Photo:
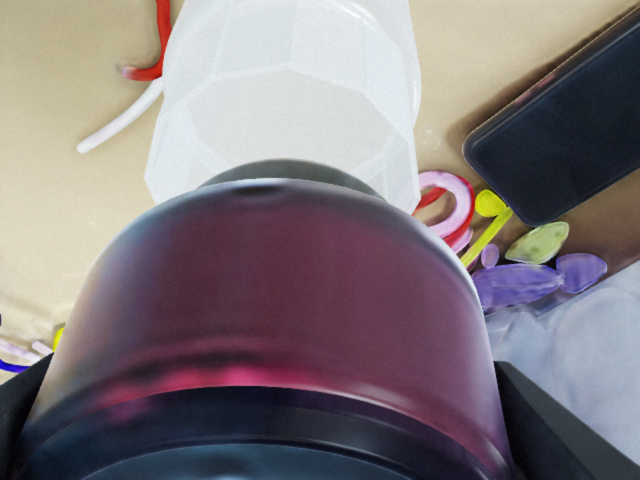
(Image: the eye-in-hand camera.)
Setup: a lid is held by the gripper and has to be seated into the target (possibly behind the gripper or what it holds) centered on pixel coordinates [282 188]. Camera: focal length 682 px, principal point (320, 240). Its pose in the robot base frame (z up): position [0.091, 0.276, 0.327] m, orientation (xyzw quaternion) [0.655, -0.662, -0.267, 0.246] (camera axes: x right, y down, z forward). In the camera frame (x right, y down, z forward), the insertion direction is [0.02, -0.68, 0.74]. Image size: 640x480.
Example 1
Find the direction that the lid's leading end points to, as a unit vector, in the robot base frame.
[-0.06, 0.00, -1.00]
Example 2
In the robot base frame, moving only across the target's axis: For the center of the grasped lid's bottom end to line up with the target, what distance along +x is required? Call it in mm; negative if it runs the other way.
0
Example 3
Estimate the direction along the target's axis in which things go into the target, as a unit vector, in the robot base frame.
[0.00, 0.00, -1.00]
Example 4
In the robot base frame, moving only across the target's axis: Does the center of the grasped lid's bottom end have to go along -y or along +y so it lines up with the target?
+y
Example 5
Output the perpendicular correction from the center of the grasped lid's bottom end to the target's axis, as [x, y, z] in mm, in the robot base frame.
[0.4, 2.9, 0.0]
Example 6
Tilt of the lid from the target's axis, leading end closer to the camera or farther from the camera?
Farther
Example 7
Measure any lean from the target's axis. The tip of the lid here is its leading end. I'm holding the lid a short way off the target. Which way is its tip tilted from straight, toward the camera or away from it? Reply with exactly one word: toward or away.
away
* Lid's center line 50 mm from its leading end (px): (271, 467)
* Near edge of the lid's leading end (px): (300, 152)
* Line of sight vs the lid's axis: 39.9°
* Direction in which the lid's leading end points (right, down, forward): [0.02, -0.63, 0.78]
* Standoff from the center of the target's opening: 20 mm
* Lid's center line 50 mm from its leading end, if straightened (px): (272, 478)
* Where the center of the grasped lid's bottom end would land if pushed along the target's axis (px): (295, 190)
